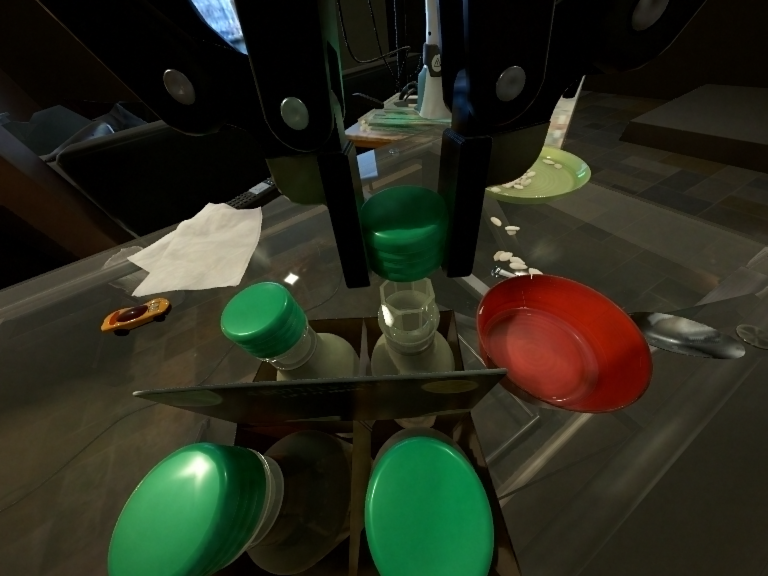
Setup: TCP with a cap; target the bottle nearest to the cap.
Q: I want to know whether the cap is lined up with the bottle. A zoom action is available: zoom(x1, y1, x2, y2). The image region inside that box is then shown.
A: zoom(360, 190, 520, 350)
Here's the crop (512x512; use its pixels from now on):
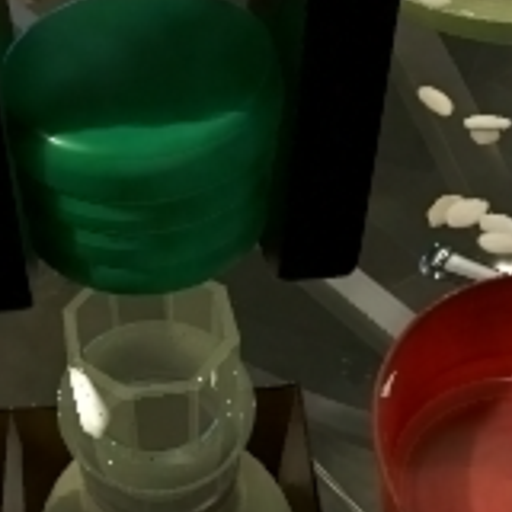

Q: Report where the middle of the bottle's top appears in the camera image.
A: (148, 324)

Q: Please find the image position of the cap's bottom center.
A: (143, 203)

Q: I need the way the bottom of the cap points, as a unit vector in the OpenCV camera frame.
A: [0.11, 0.59, 0.80]

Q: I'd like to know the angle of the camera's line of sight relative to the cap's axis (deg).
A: 45

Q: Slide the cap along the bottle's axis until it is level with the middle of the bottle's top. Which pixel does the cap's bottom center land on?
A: (149, 284)

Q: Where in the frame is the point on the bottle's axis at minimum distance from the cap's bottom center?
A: (142, 245)

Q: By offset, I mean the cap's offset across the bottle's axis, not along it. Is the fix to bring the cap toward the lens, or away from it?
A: Toward the lens, 6 mm.

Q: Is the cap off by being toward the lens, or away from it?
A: Away from the lens, 6 mm.

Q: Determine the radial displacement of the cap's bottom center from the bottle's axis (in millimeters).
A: 6
